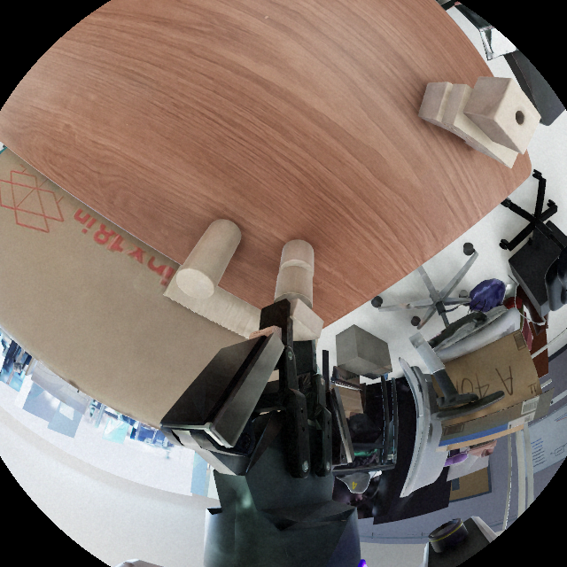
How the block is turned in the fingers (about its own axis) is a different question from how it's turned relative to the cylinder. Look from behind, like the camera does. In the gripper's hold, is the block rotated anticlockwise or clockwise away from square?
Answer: It's rotated anticlockwise by 10 degrees.

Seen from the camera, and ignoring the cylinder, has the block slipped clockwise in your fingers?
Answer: No

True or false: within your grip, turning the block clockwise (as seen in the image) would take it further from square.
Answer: False

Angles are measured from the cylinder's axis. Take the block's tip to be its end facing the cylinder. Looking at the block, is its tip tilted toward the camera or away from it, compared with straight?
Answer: toward

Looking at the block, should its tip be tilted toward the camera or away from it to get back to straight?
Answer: away

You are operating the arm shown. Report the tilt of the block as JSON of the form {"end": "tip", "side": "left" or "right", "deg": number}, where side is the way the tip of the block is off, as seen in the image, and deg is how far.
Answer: {"end": "tip", "side": "right", "deg": 12}

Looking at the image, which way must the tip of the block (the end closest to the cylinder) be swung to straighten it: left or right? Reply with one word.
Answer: left

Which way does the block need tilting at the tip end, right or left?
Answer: Left

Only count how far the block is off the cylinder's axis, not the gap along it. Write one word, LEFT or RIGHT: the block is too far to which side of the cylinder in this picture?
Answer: RIGHT

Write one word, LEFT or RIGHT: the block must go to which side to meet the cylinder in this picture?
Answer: LEFT
